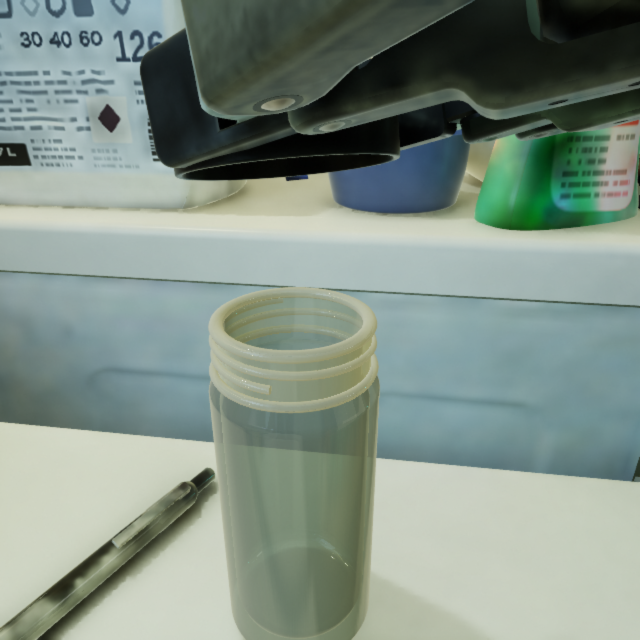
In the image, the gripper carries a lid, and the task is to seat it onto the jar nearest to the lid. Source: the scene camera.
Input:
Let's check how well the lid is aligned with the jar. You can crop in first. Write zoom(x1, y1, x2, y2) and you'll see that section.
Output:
zoom(70, 90, 410, 430)
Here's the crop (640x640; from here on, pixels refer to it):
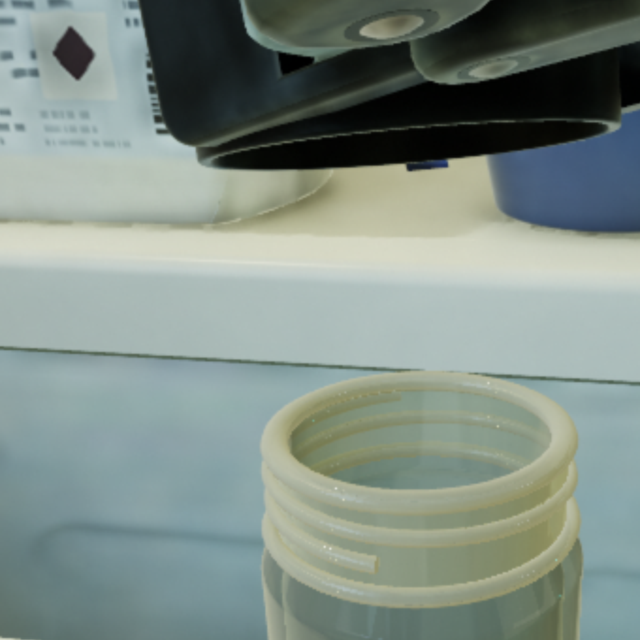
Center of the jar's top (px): [420, 423]
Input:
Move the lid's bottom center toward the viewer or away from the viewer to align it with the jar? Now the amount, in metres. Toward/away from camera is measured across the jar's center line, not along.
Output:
0.000 m
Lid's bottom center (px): [412, 148]
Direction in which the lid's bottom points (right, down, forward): [0.09, 0.98, 0.20]
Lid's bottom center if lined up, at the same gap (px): [411, 149]
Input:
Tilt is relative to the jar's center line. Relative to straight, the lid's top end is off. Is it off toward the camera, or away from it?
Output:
away
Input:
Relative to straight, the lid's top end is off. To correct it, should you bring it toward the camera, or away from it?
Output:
toward
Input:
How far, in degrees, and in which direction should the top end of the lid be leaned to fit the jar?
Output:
4° to the right
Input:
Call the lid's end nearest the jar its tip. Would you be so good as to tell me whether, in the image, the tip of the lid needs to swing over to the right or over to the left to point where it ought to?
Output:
It needs to swing 4° over to the left.
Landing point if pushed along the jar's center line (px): [420, 423]
